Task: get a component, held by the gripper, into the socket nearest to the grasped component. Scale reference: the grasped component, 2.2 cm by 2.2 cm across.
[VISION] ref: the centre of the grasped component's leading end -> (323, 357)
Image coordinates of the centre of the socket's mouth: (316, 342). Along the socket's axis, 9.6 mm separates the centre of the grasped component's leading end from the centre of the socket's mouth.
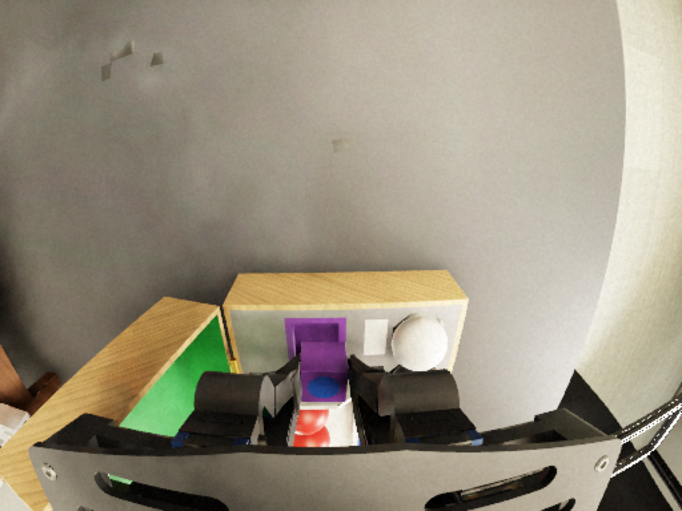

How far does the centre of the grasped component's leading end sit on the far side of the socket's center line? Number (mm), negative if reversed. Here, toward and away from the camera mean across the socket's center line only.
3
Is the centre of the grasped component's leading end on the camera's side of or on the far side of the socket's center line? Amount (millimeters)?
far side, 3 mm
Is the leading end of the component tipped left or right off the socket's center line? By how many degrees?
0 deg
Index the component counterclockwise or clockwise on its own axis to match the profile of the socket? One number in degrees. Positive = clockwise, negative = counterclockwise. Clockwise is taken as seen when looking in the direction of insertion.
-1
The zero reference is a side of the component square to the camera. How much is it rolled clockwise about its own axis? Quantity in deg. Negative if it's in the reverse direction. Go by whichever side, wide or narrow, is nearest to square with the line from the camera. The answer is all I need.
1
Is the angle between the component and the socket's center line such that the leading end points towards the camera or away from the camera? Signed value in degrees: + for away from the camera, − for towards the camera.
0
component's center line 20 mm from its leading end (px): (323, 384)
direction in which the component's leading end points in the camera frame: [-0.05, -0.39, 0.92]
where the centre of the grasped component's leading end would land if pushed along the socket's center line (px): (323, 346)
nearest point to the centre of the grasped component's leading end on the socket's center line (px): (316, 353)
